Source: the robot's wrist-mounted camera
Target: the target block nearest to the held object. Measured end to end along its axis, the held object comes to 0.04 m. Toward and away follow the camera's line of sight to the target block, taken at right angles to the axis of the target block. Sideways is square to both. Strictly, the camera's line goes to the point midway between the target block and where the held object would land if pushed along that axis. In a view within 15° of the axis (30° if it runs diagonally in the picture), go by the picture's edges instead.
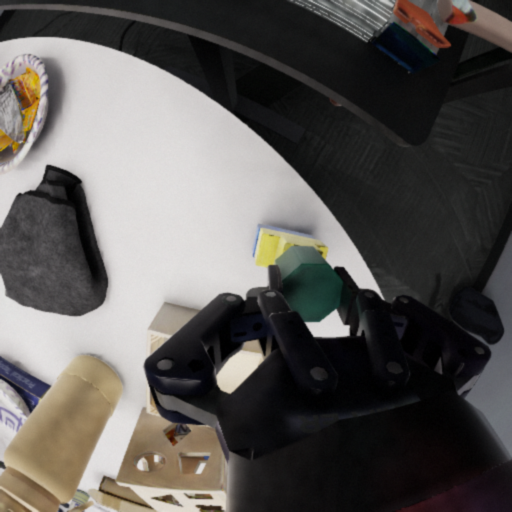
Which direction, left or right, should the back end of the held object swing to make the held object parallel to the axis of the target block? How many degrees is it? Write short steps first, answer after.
Leading end at [299, 271]
30 mm back along its center line: [307, 287]
If it were straight, that would be at [309, 287]
The difference has a component of 1.1 px left
At about 1.65 px/mm, that's 1.1 / 1.65 = 0.7 mm
Its back end leans asin(0.7 / 30) = 1° that way, so its leading end points right
Answer: right, 1 degree
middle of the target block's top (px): [299, 265]
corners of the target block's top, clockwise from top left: [285, 242], [324, 251], [312, 287], [274, 279]
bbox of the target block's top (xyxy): [274, 242, 324, 287]
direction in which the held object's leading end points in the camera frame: [-0.01, -0.28, 0.96]
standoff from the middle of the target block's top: 11.0 mm
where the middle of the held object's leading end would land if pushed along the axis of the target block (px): [297, 266]
